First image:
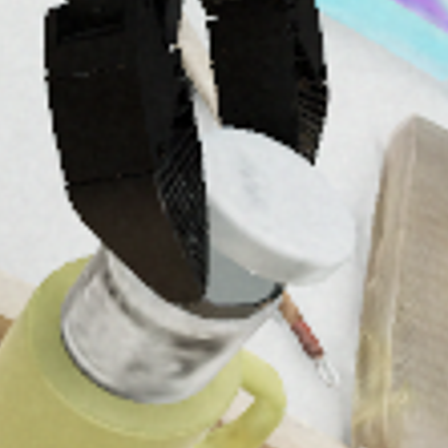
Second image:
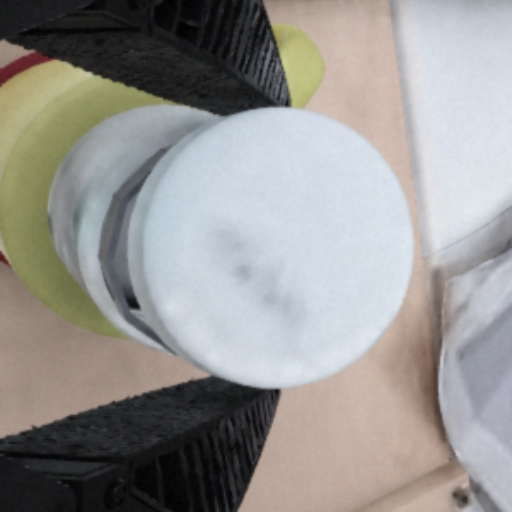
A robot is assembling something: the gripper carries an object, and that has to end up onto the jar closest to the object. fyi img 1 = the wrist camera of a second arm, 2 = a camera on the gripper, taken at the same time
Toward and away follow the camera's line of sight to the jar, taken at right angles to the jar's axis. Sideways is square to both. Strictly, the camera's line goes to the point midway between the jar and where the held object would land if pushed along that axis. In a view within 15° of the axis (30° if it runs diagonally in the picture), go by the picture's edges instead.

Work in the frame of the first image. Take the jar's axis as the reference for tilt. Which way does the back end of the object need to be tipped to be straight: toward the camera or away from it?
The back end needs to be tipped toward the camera.
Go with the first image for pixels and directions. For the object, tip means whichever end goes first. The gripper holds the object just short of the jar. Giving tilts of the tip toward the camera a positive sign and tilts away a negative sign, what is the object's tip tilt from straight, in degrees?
+12°
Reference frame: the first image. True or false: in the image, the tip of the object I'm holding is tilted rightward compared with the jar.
False
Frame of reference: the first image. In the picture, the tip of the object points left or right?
left
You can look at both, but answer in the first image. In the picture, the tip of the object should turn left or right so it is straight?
right
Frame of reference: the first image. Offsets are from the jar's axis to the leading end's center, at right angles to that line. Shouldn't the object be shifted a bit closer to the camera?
Yes
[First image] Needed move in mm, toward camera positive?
3.6 mm
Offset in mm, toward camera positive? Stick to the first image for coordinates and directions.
-3.6 mm
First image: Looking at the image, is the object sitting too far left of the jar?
No
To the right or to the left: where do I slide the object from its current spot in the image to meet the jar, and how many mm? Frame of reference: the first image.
To the left, 4.1 mm
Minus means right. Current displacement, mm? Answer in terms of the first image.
-4.1 mm
